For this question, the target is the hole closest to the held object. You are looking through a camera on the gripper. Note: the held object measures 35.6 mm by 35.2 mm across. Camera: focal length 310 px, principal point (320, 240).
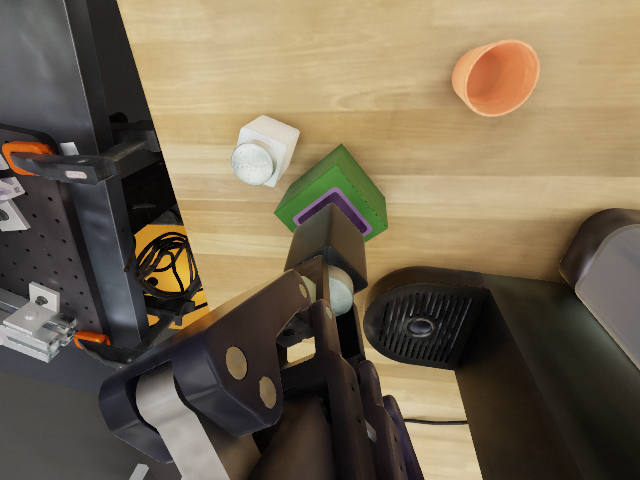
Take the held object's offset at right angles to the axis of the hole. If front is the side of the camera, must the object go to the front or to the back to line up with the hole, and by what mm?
To the back, 8 mm.
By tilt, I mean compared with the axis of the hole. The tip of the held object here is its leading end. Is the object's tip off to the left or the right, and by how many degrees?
The left, 3.8°
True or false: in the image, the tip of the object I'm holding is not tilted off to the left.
False
